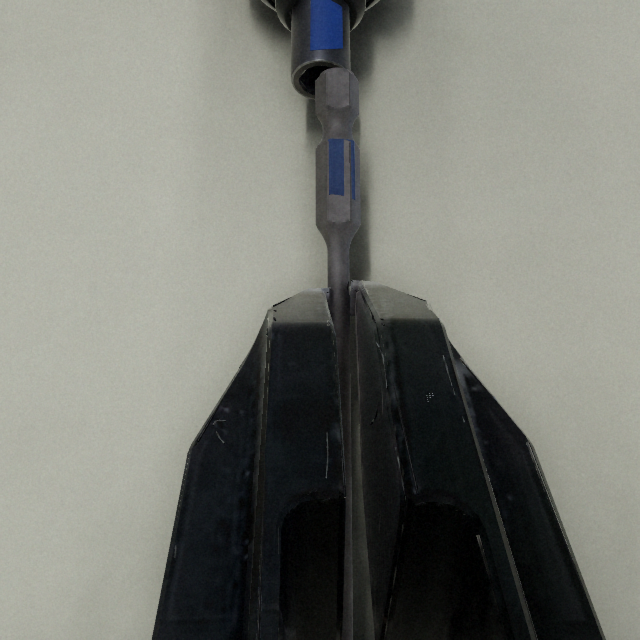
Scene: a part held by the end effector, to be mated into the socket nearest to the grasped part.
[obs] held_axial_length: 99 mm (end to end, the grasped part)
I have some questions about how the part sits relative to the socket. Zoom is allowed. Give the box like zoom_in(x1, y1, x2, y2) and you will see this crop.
zoom_in(160, 10, 440, 290)
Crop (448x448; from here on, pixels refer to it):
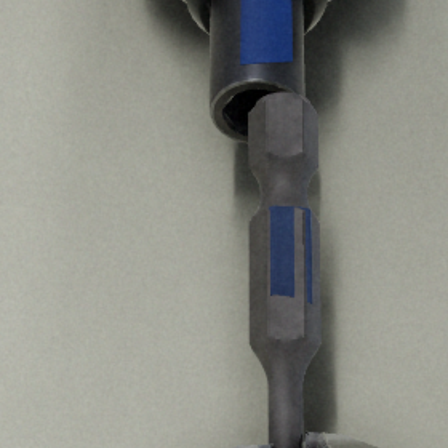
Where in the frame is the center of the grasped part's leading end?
(283, 104)
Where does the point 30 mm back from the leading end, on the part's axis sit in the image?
(285, 391)
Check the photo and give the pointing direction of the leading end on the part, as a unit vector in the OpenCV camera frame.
[0.00, -0.99, 0.16]
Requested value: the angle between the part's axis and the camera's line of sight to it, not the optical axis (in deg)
62 deg
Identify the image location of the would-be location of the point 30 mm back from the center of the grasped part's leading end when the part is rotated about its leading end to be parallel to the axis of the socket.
(286, 366)
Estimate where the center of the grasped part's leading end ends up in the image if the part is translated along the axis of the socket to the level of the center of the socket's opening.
(283, 79)
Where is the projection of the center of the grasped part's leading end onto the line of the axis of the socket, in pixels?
(257, 138)
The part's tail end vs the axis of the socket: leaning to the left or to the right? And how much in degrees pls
0 deg
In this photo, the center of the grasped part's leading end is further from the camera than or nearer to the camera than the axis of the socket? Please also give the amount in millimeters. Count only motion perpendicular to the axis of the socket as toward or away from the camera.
nearer, 5 mm
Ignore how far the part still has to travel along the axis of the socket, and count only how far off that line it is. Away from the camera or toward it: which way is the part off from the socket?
toward
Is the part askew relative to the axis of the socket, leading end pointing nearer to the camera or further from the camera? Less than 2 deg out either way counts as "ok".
nearer
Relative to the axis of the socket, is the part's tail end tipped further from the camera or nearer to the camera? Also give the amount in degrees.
further, 12 deg
